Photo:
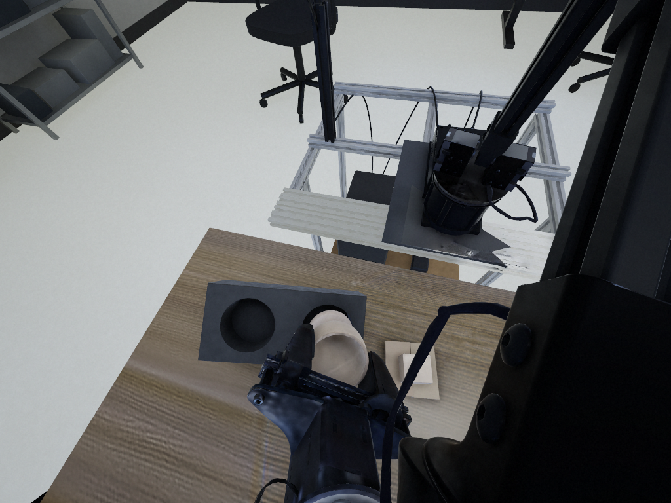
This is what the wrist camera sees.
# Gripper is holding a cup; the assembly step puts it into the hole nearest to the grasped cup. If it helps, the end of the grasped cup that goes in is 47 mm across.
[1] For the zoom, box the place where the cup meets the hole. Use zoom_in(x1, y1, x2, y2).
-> zoom_in(270, 270, 390, 390)
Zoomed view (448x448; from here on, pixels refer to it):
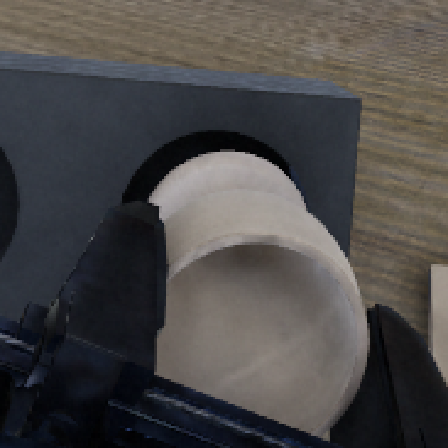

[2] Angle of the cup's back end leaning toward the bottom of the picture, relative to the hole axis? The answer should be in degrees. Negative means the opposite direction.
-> +8

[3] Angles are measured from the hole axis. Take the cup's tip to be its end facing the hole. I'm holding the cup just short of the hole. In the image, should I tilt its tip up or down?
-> Down

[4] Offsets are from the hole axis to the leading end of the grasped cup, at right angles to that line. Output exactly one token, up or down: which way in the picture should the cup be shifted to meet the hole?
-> down

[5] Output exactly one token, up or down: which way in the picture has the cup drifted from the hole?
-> up

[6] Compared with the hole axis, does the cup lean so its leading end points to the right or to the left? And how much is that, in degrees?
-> left, 1 degree

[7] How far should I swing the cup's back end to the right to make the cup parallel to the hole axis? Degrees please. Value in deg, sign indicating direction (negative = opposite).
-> -1

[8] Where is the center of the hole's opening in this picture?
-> (214, 229)

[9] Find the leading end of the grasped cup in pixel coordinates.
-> (224, 232)

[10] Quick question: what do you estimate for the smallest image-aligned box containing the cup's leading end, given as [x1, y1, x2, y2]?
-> [140, 149, 307, 313]

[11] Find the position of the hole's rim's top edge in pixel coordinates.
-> (214, 130)

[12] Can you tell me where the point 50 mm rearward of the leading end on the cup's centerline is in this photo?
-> (245, 331)

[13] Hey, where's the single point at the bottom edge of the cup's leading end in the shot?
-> (223, 313)

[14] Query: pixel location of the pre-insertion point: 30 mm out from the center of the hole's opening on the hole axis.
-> (221, 261)

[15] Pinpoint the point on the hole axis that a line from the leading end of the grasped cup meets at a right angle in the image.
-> (217, 242)

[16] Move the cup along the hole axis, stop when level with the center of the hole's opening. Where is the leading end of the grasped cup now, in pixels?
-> (221, 219)
